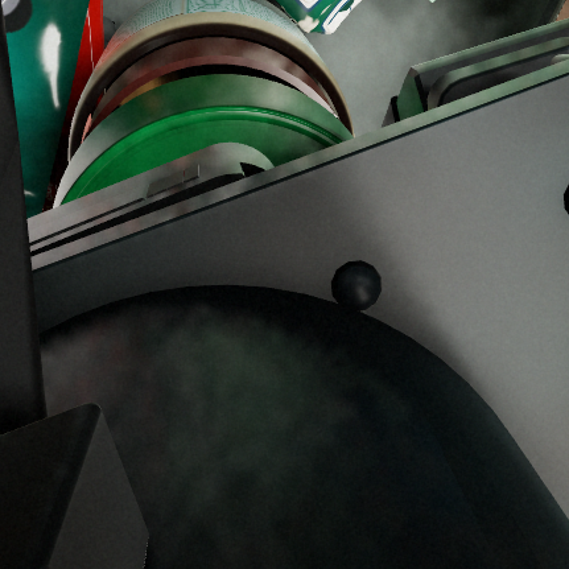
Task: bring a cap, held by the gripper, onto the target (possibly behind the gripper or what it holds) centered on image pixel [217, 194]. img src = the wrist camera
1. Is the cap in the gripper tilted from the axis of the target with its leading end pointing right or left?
Left
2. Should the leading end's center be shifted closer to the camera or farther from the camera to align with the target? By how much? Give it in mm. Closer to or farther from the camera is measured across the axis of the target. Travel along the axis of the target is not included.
6.8 mm closer
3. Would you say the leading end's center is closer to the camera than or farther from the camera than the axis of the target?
Farther
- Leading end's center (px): [220, 232]
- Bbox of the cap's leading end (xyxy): [52, 74, 380, 377]
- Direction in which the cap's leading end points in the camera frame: [-0.15, -0.24, 0.96]
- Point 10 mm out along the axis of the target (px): [219, 213]
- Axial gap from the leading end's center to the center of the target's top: 3.8 mm
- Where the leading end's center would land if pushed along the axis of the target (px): [219, 225]
